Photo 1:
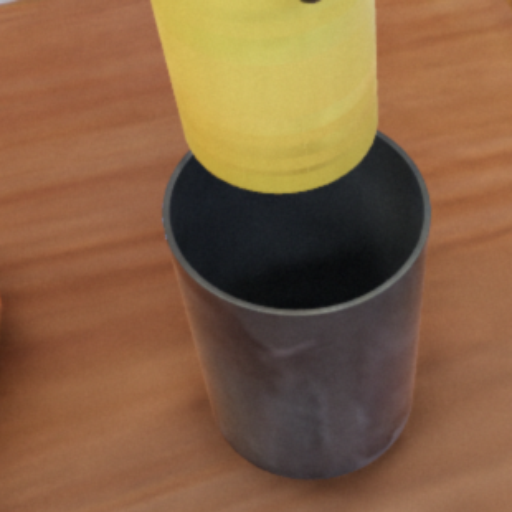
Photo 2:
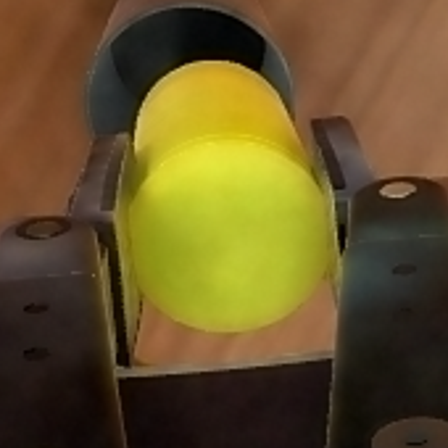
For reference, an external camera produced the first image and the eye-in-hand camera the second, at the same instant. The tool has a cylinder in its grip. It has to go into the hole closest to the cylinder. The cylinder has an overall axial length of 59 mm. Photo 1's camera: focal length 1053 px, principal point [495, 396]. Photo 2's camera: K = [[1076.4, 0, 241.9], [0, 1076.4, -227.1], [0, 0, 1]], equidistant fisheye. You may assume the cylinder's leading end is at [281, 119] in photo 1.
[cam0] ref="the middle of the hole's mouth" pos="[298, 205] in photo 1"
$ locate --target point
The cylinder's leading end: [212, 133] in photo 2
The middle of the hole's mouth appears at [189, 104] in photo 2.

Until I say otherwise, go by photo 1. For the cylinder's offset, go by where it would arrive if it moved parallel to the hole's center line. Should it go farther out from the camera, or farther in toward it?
Farther in toward the camera, 4.3 mm.
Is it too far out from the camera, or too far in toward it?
Too far out from the camera, 4.3 mm.
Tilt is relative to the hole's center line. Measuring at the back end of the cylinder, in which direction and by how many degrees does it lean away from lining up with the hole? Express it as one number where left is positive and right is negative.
+2°
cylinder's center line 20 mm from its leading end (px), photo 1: [267, 17]
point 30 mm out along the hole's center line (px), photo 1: [288, 67]
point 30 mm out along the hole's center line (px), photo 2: [191, 148]
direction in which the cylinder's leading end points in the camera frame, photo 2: [-0.07, 0.07, 1.00]
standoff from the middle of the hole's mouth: 15.4 mm
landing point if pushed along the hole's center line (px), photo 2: [210, 112]
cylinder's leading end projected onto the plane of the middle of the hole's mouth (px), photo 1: [287, 186]
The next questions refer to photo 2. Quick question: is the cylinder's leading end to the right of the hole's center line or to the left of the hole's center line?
right
